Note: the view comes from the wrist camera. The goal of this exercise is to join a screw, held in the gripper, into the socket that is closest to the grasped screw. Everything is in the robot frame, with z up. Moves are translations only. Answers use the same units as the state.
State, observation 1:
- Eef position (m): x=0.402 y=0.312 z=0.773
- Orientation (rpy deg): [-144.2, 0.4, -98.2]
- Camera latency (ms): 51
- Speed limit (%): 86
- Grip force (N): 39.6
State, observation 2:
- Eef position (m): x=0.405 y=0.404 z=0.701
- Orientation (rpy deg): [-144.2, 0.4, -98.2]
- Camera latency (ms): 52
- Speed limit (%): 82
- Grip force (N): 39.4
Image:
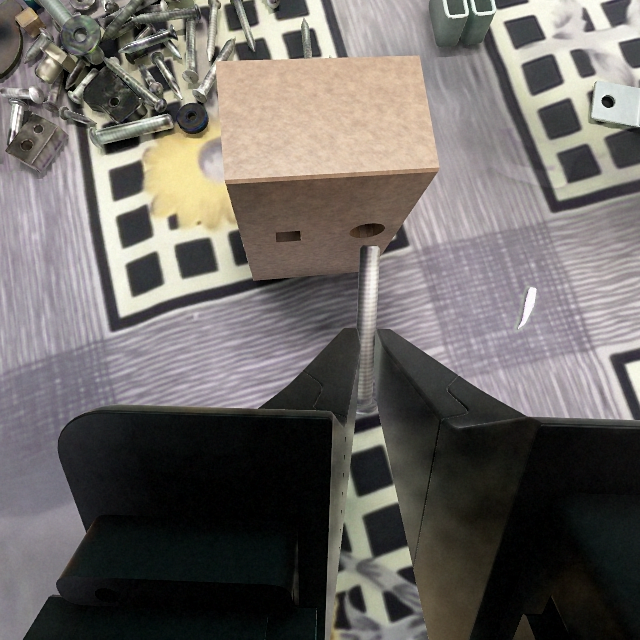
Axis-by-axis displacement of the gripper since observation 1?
x=0.003 y=0.092 z=-0.072

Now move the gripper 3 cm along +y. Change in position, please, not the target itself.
x=0.000 y=0.030 z=0.000
